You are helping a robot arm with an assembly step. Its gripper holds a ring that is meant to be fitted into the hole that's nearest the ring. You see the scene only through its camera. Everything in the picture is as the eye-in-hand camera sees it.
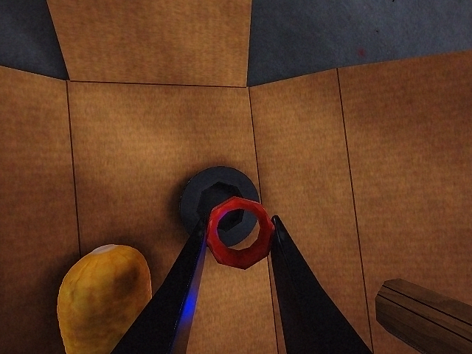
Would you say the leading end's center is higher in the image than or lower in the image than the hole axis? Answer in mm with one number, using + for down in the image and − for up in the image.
8.6
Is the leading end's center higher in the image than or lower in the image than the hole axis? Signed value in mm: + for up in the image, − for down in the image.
-8.6
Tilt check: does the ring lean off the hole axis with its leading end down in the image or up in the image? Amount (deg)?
Up, 2°
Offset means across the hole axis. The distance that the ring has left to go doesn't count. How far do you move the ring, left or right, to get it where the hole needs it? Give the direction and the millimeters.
2.2 mm left
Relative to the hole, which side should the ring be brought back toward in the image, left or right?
Left
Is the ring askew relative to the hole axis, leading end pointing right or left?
Right
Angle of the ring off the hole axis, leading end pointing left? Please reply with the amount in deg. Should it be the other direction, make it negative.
-13
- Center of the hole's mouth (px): (222, 206)
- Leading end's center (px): (238, 227)
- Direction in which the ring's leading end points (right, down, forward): [-0.06, 0.04, 1.00]
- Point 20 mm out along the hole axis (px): (229, 209)
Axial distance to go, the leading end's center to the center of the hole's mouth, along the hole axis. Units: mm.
Can't tell exactly from nearly end-on: probably 23 to 38 mm. A side view would help.
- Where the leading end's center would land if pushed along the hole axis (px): (225, 219)
